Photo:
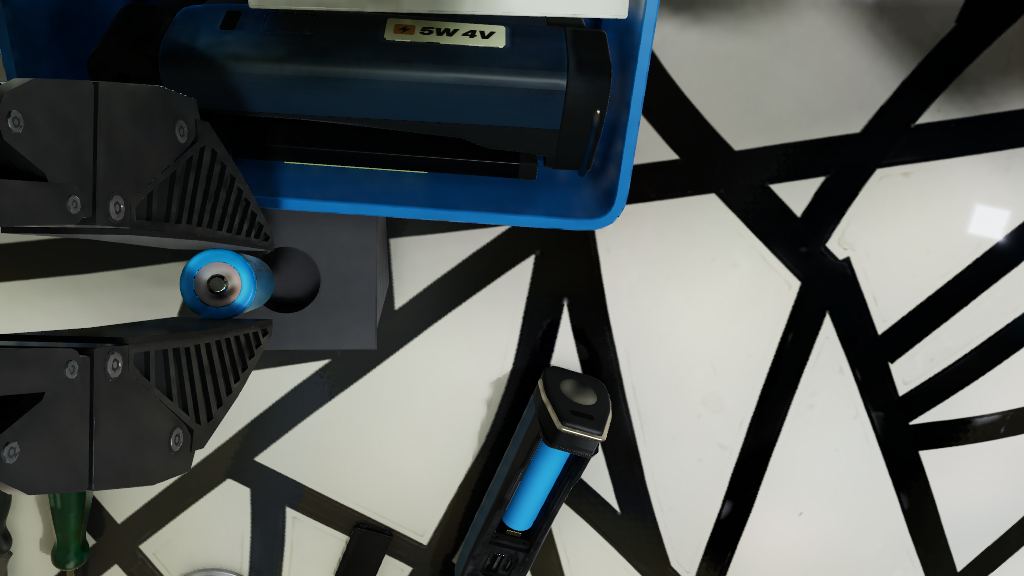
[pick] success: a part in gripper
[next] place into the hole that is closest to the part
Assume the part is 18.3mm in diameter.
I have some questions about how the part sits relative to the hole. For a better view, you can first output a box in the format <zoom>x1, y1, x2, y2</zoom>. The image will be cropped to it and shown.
<zoom>130, 180, 340, 390</zoom>
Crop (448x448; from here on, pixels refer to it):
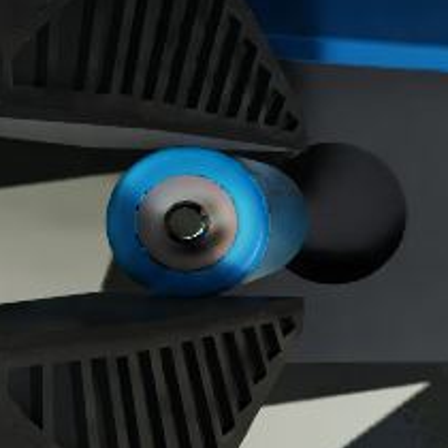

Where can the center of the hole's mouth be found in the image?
(333, 213)

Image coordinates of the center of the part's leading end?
(247, 219)

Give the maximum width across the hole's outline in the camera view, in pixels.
148 px

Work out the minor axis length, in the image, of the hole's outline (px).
141 px

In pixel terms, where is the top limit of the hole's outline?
(331, 142)

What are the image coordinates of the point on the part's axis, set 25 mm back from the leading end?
(228, 220)

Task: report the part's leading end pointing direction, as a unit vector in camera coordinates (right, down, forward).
[-0.23, -0.01, 0.97]

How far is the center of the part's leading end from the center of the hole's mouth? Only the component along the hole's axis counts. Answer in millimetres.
Unclear from nearly end-on: about 9 to 39 mm. A look from the side would settle it.

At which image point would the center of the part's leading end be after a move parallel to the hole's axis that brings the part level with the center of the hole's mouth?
(257, 213)

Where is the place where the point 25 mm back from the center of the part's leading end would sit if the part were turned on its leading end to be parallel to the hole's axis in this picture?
(226, 232)

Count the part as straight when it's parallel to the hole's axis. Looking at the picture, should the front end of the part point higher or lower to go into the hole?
higher

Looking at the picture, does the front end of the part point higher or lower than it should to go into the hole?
lower

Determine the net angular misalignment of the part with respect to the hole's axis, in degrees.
4 degrees
